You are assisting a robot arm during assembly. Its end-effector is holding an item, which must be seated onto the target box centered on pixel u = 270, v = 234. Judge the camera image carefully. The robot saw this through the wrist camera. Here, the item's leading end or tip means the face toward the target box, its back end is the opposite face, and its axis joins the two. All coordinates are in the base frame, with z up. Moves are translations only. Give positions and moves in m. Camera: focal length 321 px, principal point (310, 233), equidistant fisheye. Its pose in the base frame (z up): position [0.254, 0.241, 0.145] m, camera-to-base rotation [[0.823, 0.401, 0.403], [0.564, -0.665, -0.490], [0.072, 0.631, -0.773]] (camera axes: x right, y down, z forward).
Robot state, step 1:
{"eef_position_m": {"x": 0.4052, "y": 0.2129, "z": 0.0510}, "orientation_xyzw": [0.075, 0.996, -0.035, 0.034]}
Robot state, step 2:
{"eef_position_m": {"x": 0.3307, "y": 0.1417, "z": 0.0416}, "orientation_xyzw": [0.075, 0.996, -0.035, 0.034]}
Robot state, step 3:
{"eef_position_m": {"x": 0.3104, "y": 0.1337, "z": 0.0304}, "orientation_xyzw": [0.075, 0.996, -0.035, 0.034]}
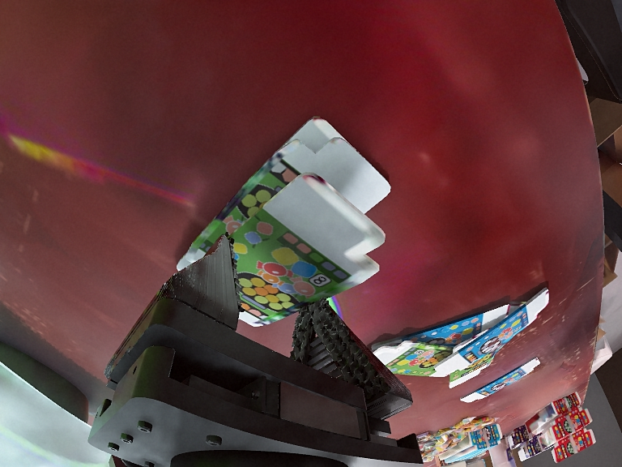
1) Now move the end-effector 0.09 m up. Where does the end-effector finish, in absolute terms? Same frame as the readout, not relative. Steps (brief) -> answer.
Now at {"x": 0.3104, "y": 0.1337, "z": 0.0304}
Move by {"x": 0.0000, "y": 0.0000, "z": 0.0900}
x: 0.3104 + 0.0000 = 0.3104
y: 0.1337 + 0.0000 = 0.1337
z: 0.0304 + 0.0900 = 0.1204
=> {"x": 0.3104, "y": 0.1337, "z": 0.1204}
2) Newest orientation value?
[0.075, 0.996, -0.035, 0.034]
